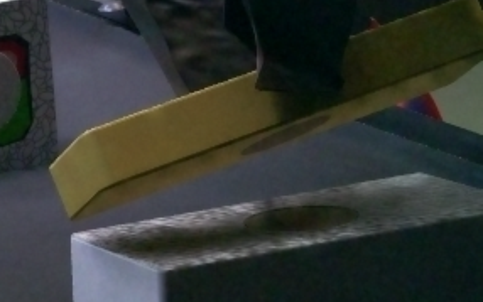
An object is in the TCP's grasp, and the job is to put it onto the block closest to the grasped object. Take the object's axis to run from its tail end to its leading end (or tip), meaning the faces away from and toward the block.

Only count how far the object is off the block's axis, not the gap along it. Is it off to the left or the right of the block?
left
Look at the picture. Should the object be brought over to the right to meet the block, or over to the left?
right
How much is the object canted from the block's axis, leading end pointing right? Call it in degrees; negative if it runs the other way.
18.6
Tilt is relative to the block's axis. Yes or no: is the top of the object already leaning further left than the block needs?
yes
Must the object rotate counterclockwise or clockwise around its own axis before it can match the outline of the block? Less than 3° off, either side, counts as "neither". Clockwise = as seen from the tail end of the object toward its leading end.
counterclockwise
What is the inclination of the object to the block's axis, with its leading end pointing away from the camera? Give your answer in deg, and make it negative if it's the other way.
-18.5
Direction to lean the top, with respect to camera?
Toward the camera.
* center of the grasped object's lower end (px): (285, 135)
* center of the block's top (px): (299, 218)
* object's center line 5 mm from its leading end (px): (274, 108)
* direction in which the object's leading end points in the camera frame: [0.38, 0.92, -0.14]
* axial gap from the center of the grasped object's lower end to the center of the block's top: 14.7 mm
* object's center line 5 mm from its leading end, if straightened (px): (283, 106)
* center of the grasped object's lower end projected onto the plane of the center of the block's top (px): (291, 219)
